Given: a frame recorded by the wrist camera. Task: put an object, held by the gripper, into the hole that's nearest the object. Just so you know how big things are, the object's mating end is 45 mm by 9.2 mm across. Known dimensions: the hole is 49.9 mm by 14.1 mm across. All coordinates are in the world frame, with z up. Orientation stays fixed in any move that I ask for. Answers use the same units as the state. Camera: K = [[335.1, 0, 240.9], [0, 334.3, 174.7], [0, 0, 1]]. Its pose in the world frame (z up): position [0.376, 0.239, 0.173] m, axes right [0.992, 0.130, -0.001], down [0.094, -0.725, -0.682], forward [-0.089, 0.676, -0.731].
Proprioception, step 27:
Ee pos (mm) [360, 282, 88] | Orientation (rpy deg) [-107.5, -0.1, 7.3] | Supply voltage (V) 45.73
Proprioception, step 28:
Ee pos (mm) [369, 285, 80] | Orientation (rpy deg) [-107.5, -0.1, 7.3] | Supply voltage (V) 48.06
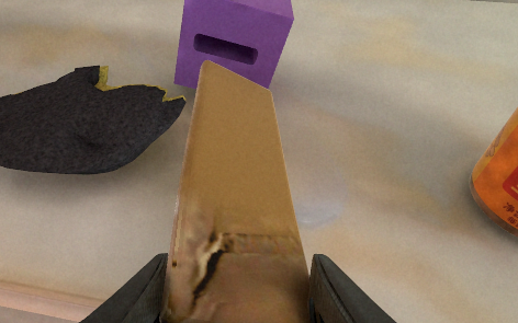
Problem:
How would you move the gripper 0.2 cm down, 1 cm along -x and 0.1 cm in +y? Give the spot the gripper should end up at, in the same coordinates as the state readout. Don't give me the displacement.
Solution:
[359, 286, 78]

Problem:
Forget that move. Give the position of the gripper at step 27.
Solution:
[360, 282, 88]

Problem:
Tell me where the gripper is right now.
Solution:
[369, 285, 80]
